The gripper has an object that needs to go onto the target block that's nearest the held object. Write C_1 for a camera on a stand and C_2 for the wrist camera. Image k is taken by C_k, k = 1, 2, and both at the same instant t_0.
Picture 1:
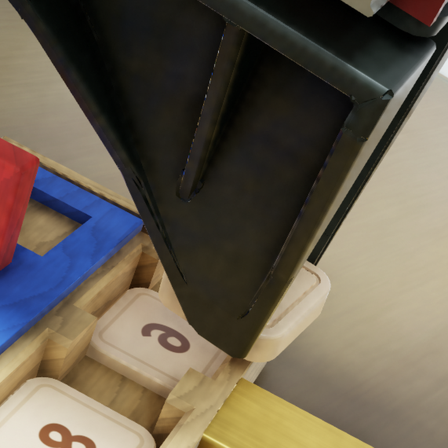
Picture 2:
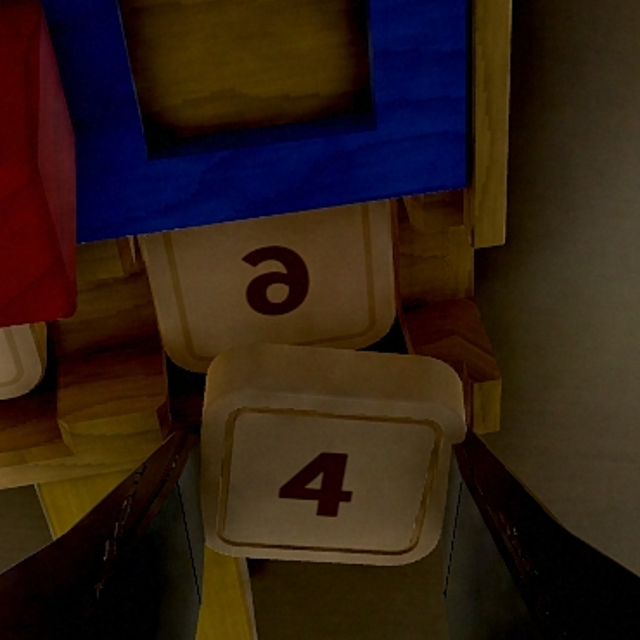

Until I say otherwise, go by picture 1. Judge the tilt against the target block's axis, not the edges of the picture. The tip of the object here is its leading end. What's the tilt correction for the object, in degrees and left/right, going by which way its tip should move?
3.5° left
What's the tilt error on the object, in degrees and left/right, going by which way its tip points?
3.5° right
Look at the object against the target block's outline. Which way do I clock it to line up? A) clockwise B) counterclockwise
B
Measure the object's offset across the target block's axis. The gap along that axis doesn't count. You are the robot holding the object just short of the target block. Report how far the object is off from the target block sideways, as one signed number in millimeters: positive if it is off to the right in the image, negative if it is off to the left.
+11.8 mm
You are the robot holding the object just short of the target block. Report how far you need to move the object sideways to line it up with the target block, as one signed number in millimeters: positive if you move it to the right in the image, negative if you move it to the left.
-11.8 mm
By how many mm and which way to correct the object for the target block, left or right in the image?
11.8 mm left
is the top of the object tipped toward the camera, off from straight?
yes
